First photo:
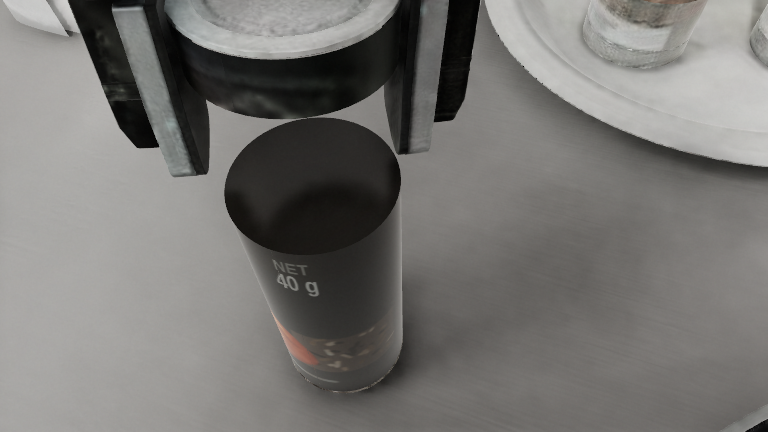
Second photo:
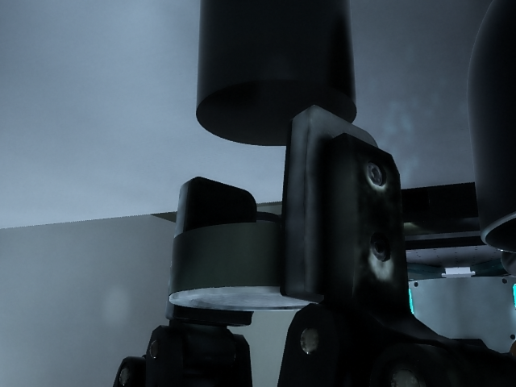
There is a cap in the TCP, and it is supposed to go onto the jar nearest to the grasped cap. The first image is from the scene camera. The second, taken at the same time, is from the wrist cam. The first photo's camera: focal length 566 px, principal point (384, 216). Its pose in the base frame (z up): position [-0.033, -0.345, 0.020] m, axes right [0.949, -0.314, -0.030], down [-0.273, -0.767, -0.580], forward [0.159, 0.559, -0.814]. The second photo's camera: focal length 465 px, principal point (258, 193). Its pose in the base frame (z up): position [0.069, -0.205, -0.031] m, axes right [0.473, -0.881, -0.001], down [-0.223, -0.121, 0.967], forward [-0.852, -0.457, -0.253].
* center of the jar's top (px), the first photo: (312, 180)
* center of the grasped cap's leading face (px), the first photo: (292, 46)
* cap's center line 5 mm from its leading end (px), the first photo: (289, 22)
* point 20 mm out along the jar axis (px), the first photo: (299, 116)
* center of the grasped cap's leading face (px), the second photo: (262, 245)
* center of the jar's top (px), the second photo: (275, 118)
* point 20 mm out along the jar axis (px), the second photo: (276, 194)
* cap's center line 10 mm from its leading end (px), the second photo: (262, 290)
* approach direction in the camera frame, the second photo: [0.00, -0.97, 0.25]
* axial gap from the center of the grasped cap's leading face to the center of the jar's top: 33.0 mm
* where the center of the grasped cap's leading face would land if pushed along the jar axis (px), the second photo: (262, 111)
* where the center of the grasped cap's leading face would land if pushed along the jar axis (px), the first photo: (315, 162)
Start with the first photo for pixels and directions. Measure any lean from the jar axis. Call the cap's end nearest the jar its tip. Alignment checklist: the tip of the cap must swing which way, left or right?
right
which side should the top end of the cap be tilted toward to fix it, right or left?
left
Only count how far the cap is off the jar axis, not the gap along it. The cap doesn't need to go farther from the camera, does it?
No, it doesn't.
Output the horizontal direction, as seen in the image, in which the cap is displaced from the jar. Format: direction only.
right
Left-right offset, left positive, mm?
-1.3 mm
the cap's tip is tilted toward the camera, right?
yes
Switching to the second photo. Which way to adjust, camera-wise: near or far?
Far.
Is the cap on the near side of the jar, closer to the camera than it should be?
Yes
